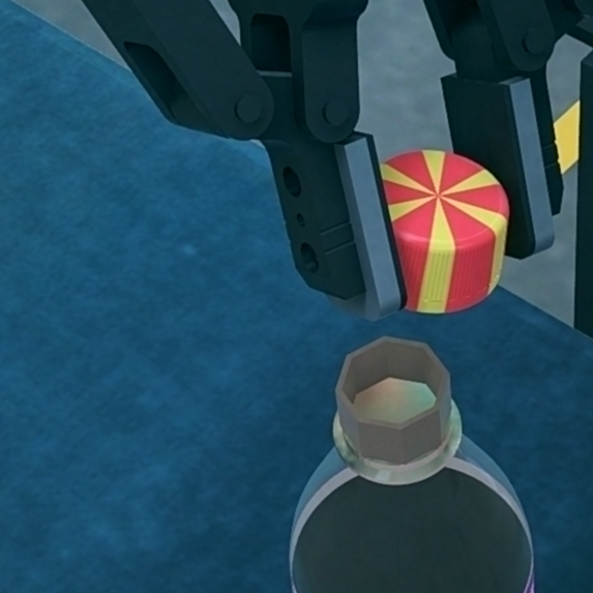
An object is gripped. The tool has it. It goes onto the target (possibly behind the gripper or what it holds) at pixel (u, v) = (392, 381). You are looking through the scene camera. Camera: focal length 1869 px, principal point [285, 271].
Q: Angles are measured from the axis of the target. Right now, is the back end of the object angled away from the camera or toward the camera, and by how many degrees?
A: Away from the camera, 5 degrees
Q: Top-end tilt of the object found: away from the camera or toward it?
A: The top end is tilted 5° away from the camera.
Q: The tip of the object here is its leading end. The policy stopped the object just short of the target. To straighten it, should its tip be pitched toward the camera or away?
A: Its tip should be pitched away from the camera.
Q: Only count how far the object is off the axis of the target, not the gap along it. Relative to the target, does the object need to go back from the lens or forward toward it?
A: Back from the lens, 1.7 mm.
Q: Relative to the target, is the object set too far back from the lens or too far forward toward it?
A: Too far forward toward the lens, 1.7 mm.
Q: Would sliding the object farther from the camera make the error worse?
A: No
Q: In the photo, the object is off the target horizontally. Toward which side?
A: The right side
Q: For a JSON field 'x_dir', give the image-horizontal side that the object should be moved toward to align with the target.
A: left
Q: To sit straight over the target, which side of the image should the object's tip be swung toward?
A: Right
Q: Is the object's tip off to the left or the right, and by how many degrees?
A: The left, 11°
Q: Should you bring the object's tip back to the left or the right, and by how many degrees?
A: The right, 11°
